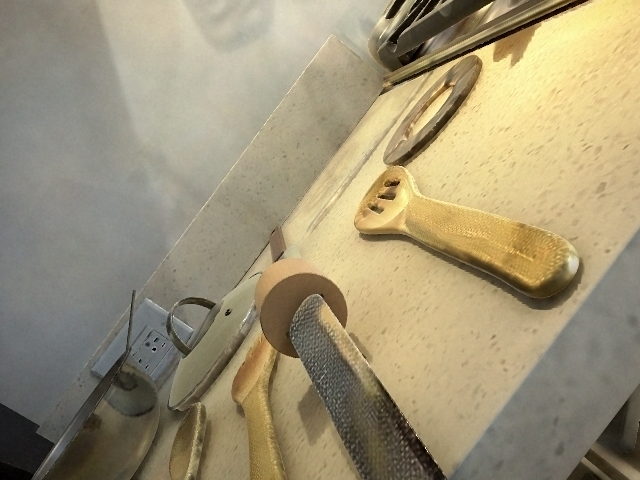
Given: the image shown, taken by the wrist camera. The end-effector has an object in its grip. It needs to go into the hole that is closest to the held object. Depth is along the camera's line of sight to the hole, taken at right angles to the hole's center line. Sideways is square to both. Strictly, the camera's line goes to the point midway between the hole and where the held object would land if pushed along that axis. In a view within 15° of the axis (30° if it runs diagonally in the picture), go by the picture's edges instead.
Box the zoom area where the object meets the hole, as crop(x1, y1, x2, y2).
crop(220, 260, 400, 440)
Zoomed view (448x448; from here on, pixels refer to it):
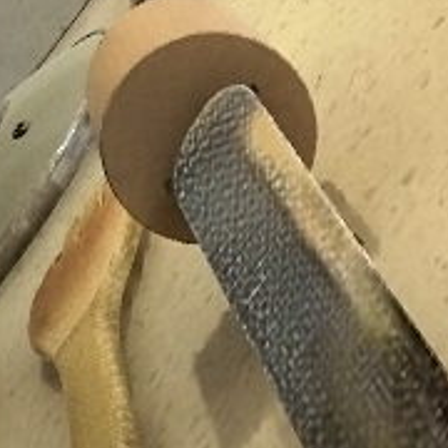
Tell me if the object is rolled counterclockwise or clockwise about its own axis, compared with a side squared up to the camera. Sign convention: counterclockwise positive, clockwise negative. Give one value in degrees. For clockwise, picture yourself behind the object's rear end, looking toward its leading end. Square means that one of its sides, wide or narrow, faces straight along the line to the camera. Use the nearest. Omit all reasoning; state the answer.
29
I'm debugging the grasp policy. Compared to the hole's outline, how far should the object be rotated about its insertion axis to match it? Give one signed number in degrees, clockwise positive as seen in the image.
13°
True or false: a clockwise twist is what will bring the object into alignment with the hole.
True
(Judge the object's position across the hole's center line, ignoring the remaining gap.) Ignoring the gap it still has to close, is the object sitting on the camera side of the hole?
Yes
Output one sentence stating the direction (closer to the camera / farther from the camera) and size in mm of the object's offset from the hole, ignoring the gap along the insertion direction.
The object is 6 mm closer to the camera.
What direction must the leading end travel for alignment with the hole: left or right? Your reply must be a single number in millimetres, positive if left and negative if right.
0
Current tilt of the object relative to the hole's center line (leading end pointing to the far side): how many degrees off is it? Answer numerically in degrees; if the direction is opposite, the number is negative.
-20
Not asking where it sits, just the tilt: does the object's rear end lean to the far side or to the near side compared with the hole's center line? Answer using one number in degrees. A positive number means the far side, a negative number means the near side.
20
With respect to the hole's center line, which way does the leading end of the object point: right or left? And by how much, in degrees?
Left, 1°
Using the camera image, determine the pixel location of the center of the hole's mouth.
[210, 139]
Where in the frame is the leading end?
[197, 120]
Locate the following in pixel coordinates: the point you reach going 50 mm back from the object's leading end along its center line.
[291, 270]
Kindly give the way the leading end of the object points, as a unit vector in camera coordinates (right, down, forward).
[-0.34, -0.39, 0.85]
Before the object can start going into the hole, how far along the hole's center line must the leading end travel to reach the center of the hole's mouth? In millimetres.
3 mm
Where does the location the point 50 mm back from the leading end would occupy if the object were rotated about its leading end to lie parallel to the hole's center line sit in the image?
[239, 194]
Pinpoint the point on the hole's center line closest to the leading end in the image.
[213, 143]
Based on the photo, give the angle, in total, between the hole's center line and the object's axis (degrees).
20°
